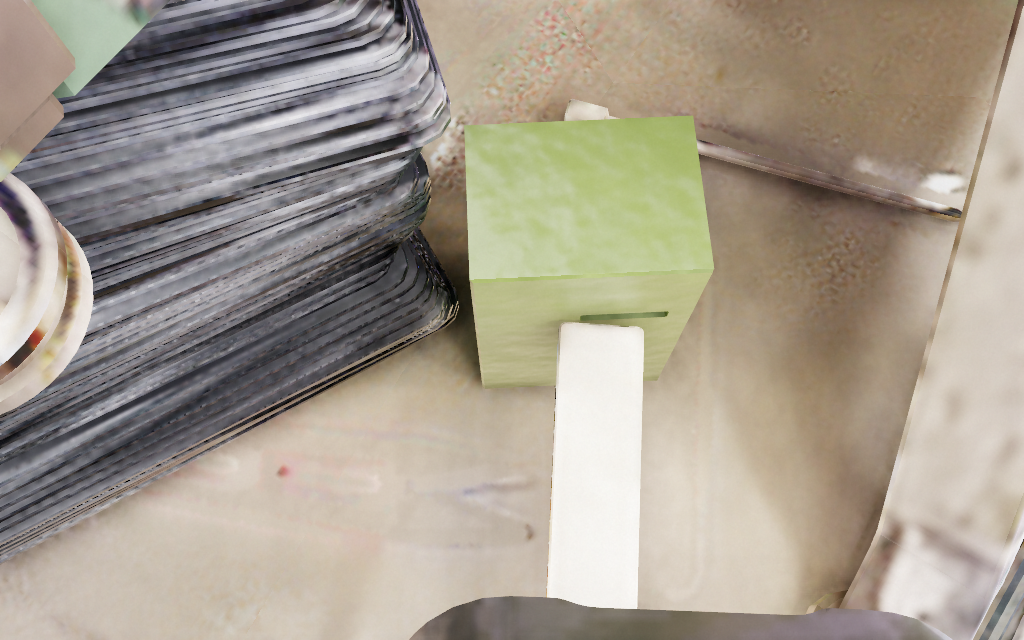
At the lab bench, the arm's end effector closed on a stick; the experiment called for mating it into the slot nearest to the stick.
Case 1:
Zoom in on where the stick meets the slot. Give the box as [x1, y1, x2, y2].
[380, 220, 800, 640]
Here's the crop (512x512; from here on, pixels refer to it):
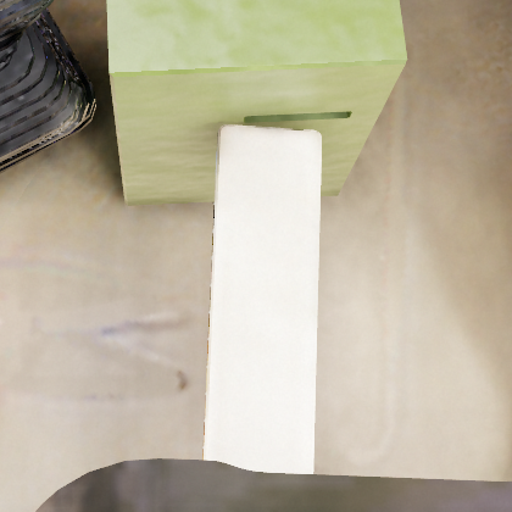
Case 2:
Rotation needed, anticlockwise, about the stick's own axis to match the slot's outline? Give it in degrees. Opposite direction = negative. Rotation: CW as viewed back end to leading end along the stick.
+3
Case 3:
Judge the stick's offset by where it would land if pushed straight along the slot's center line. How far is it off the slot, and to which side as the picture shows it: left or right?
4.9 mm to the left
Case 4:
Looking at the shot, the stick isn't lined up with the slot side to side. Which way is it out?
Left
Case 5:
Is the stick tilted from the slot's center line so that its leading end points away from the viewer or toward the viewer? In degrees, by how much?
Toward, 8°
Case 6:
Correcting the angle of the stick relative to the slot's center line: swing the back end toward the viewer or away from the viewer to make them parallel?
Toward
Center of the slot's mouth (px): [297, 117]
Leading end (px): [269, 128]
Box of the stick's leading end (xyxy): [217, 123, 322, 132]
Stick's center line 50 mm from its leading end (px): [259, 427]
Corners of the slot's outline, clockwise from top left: [244, 116], [352, 111], [349, 118], [243, 123]
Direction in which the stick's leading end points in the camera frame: [0.05, -0.98, 0.20]
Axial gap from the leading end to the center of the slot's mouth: 1.7 mm
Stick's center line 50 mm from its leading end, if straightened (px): [296, 427]
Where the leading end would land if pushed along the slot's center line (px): [268, 118]
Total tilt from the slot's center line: 11°
